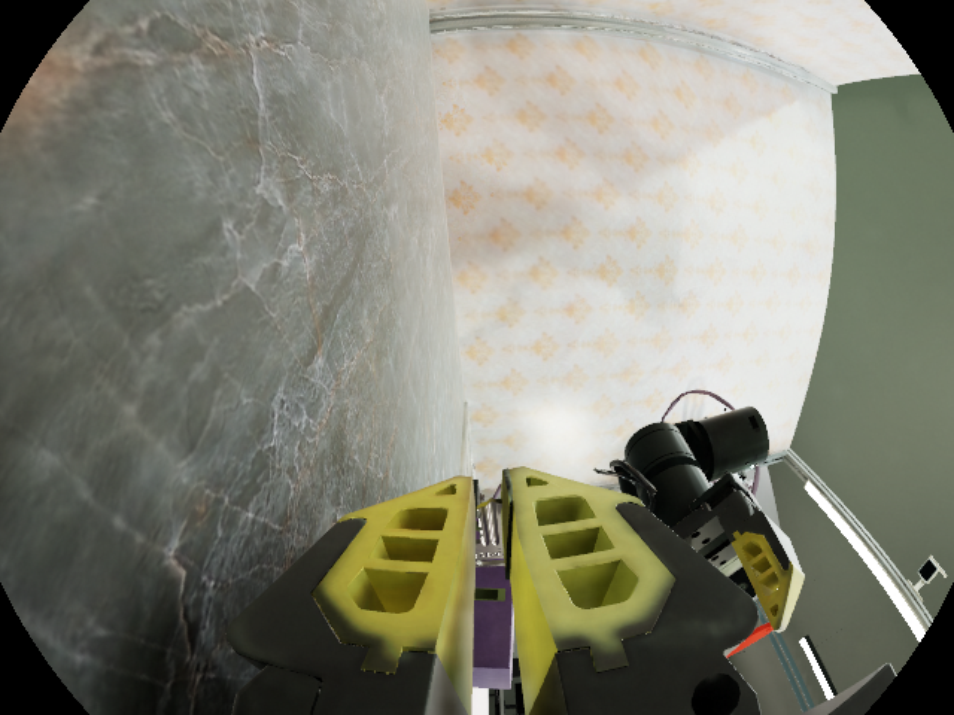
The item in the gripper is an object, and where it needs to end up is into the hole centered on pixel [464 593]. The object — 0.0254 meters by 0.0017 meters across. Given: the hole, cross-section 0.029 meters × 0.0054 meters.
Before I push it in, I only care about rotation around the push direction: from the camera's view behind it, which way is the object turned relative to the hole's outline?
Counterclockwise

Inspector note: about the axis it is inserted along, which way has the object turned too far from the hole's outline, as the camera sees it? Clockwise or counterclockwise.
counterclockwise

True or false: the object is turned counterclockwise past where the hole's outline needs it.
True

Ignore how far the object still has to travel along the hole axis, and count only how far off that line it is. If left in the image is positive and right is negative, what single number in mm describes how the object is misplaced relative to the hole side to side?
-15 mm

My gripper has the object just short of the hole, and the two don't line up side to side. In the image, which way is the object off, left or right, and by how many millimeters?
Right, 15 mm

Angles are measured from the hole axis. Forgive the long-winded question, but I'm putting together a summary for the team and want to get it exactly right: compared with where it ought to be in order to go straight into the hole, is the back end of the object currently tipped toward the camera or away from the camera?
Toward

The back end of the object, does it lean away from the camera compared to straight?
No

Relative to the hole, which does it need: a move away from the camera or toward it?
away

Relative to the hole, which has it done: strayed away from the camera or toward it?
toward

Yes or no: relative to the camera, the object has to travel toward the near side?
No
